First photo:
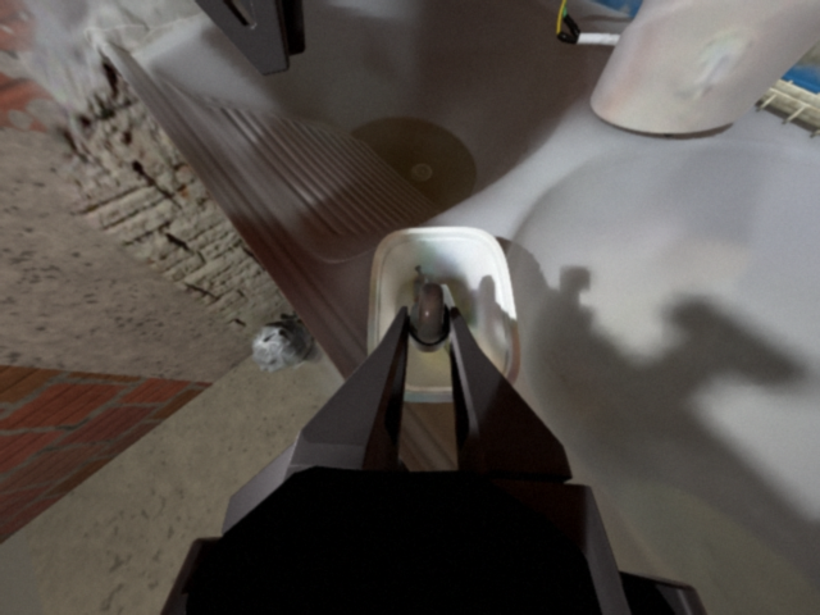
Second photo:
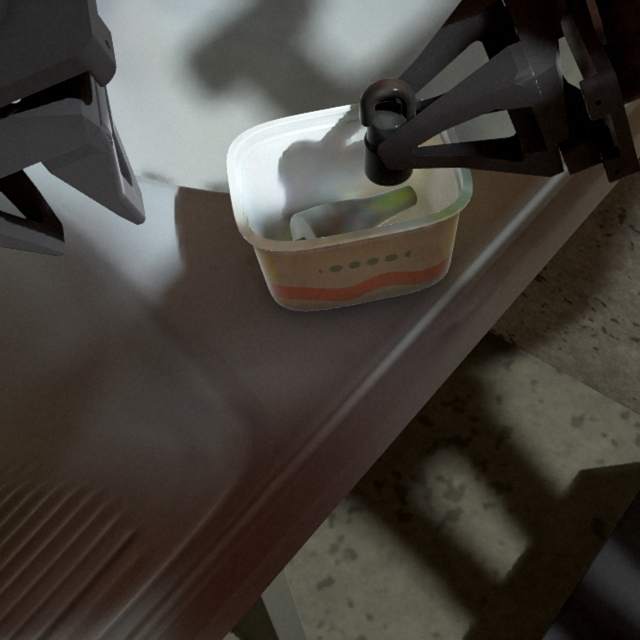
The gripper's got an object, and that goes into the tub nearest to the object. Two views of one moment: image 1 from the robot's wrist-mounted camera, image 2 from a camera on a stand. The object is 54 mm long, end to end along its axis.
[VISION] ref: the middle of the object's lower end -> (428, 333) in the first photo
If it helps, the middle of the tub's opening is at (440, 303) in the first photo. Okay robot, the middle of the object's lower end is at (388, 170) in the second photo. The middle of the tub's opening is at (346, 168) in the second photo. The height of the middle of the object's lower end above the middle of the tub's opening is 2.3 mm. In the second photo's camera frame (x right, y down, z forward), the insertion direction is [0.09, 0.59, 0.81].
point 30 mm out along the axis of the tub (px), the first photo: (445, 282)
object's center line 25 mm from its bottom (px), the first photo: (429, 321)
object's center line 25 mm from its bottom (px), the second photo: (388, 131)
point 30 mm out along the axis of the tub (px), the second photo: (341, 122)
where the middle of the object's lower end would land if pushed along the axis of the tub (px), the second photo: (388, 173)
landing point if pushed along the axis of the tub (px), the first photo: (427, 334)
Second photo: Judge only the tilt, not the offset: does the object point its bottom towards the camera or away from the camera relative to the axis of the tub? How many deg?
0 degrees
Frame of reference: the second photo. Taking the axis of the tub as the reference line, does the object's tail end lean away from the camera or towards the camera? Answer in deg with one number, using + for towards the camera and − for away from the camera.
0
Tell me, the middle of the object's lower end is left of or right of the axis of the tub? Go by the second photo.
right
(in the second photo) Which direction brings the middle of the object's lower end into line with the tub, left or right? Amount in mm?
21 mm left
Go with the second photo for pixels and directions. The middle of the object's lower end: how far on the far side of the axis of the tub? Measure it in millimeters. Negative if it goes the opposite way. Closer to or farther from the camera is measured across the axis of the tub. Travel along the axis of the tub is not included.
-5
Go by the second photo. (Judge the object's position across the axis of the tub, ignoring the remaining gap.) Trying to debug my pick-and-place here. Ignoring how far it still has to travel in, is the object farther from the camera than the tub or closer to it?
Closer
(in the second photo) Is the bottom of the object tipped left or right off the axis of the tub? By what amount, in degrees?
1 degree left
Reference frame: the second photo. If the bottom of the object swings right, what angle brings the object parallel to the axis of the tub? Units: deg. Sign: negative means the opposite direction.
1
